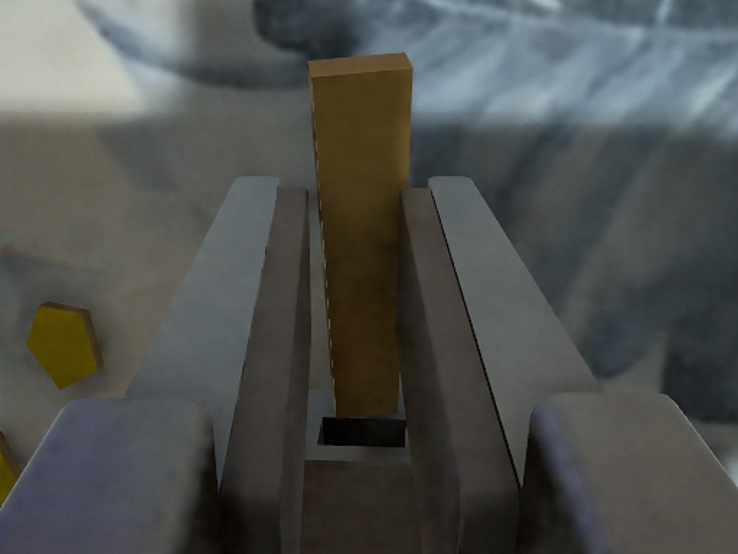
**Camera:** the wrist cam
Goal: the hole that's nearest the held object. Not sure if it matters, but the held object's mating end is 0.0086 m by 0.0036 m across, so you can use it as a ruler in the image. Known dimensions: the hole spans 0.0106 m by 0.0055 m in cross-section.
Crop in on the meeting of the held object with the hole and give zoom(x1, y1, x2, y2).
zoom(130, 144, 540, 554)
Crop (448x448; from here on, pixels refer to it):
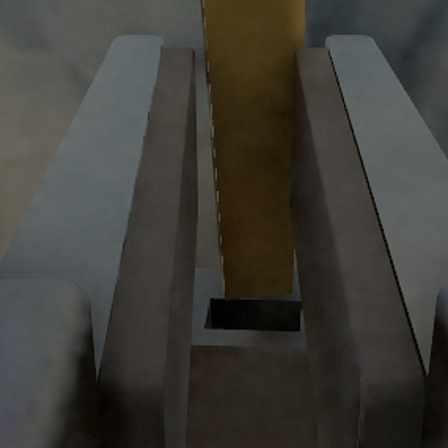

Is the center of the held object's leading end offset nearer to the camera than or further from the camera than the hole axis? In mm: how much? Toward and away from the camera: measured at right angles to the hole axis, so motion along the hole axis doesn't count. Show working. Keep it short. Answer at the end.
Leading end at (256, 286), hole at (253, 314)
Gap along the axis ≈ 0.6 mm
Pushed straight in, it lands at (256, 291)
Its miss has a component of 23.4 px further from the camera
Scale that way ≈ 5.37 px/mm
Offset = 23.4 / 5.37 = 4.4 mm
Answer: Further, 4.4 mm

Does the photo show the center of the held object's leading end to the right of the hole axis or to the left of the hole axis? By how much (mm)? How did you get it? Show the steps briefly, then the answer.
Leading end at (256, 286), hole at (253, 314)
Gap along the axis ≈ 0.6 mm
Pushed straight in, it lands at (256, 291)
Its miss has a component of 3.5 px to the right
Scale that way ≈ 8.73 px/mm
Offset = 3.5 / 8.73 = 0.4 mm
Answer: Right, 0.4 mm

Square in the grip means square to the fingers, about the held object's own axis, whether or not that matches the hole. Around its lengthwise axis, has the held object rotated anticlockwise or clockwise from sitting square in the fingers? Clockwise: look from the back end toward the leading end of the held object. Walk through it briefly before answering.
Across its leading end, its midline runs from (223, 290) to (289, 282)
Square in the fingers, that would run from (222, 287) to (290, 285)
So it's rolled about 8° anticlockwise
Answer: Anticlockwise

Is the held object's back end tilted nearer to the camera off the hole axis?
Yes

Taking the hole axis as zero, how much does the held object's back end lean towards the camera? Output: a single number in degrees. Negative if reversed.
11

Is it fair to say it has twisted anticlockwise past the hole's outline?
Yes

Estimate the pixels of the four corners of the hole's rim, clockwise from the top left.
(210, 298), (301, 300), (299, 331), (204, 328)

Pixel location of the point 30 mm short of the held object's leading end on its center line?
(254, 70)

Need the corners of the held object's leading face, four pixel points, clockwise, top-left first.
(221, 279), (286, 271), (292, 293), (225, 302)

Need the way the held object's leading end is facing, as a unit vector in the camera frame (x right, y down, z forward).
[0.01, 0.78, 0.62]

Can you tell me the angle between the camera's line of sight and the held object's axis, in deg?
43°

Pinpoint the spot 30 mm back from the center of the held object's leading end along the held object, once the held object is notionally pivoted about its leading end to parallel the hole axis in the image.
(251, 44)
